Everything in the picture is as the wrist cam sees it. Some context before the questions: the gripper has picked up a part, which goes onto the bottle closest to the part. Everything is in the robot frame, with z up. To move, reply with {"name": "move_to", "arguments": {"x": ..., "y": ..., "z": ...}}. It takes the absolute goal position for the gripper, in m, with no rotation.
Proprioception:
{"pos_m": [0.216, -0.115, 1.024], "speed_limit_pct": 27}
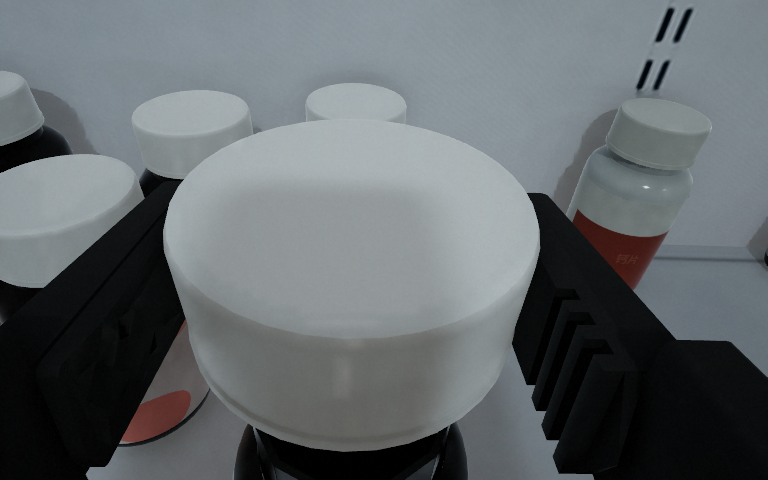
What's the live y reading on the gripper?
-0.115 m
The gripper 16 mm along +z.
{"name": "move_to", "arguments": {"x": 0.216, "y": -0.115, "z": 1.040}}
